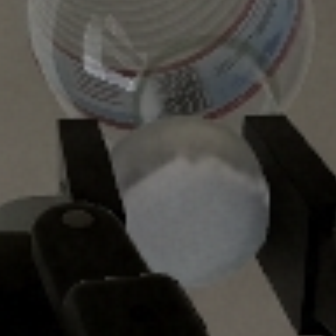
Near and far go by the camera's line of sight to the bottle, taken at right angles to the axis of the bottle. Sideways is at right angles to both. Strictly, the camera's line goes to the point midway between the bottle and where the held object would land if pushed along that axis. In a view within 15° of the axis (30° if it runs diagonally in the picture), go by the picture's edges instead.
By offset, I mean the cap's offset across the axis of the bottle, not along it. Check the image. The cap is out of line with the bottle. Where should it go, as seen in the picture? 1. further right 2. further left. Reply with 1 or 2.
1
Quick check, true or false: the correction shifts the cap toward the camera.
True
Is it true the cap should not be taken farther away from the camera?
Yes
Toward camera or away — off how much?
2.5 mm away from the camera.
